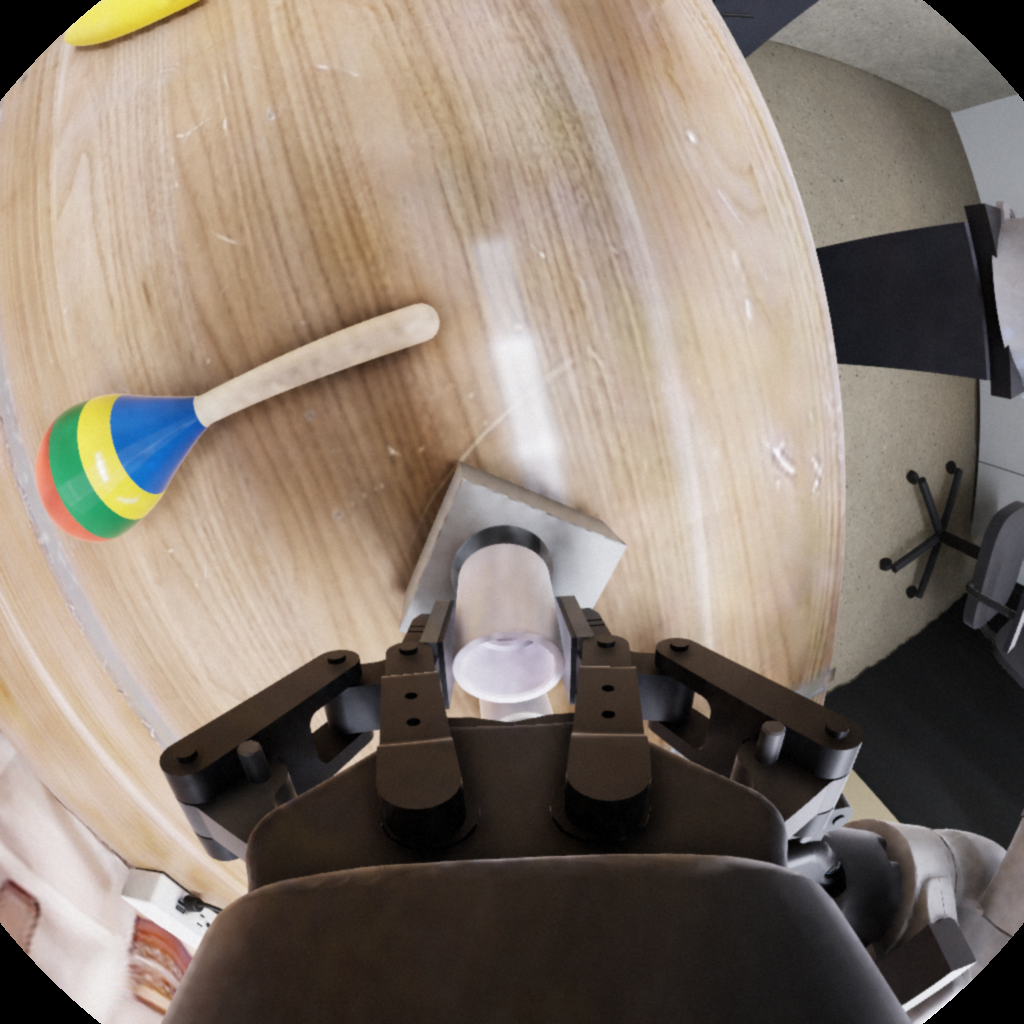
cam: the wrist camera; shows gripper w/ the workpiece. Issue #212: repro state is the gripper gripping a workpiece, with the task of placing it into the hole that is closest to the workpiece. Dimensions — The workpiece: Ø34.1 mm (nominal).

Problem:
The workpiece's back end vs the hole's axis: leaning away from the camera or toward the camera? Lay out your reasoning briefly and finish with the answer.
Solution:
Leading end at (504, 580)
30 mm back along its center line: (507, 638)
If it were straight, that would be at (515, 621)
The difference has a component of 14.9 px away from the camera
At about 2.62 px/mm, that's 14.9 / 2.62 = 5.7 mm
Its back end leans asin(5.7 / 30) = 11° that way, so its leading end points toward the camera
=> Away

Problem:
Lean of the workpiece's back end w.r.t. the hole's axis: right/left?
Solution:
Left
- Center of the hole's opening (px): (502, 574)
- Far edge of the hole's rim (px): (514, 616)
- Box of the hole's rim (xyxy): [451, 525, 553, 618]
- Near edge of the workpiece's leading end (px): (492, 544)
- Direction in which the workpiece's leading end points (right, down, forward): [-0.05, -0.50, 0.87]
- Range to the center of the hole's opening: 17.4 cm
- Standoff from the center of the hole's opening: 5.5 mm
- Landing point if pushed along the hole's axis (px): (502, 574)
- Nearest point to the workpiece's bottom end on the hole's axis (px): (504, 580)
